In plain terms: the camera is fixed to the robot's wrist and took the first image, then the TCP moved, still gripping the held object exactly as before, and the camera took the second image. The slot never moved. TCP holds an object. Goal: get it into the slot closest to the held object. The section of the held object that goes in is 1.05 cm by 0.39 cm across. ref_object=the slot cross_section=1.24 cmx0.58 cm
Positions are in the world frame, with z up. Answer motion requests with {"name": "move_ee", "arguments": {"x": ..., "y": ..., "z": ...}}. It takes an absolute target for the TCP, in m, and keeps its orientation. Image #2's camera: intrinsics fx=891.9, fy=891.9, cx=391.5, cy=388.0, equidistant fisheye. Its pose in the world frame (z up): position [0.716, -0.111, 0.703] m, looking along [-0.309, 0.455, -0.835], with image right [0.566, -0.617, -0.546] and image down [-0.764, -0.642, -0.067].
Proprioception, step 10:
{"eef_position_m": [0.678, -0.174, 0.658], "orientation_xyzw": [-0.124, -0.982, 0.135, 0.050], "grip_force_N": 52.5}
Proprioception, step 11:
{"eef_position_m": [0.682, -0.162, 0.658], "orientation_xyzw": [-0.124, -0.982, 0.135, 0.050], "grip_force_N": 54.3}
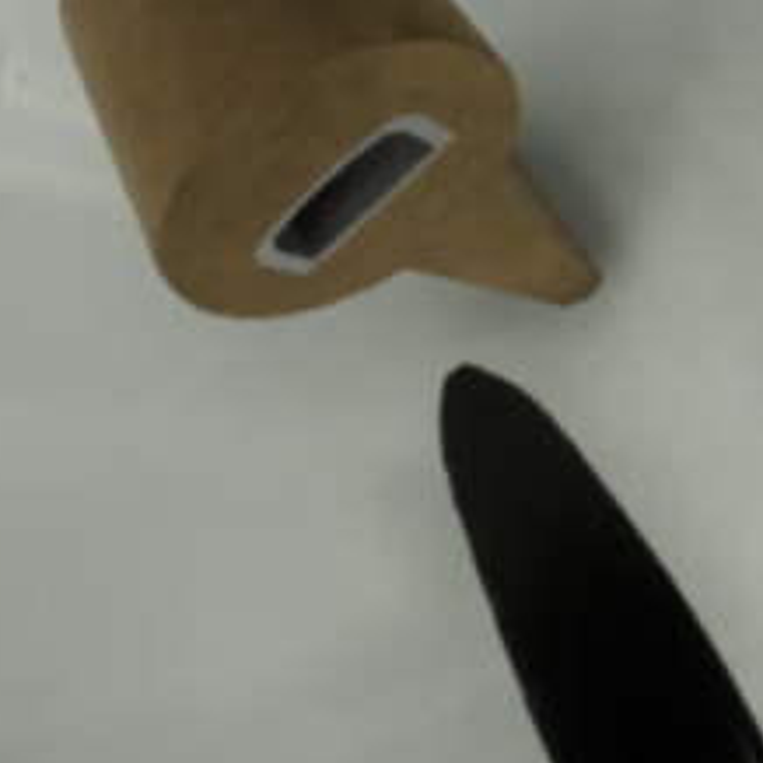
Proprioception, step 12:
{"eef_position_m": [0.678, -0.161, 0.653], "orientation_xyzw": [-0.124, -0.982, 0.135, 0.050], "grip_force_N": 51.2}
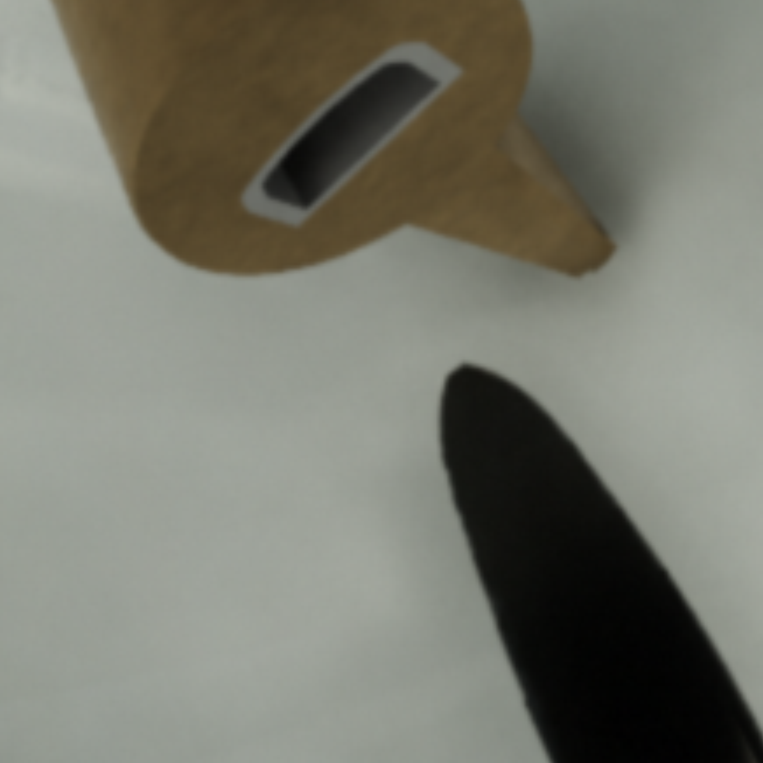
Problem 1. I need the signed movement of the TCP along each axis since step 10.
[0.000, 0.013, -0.005]
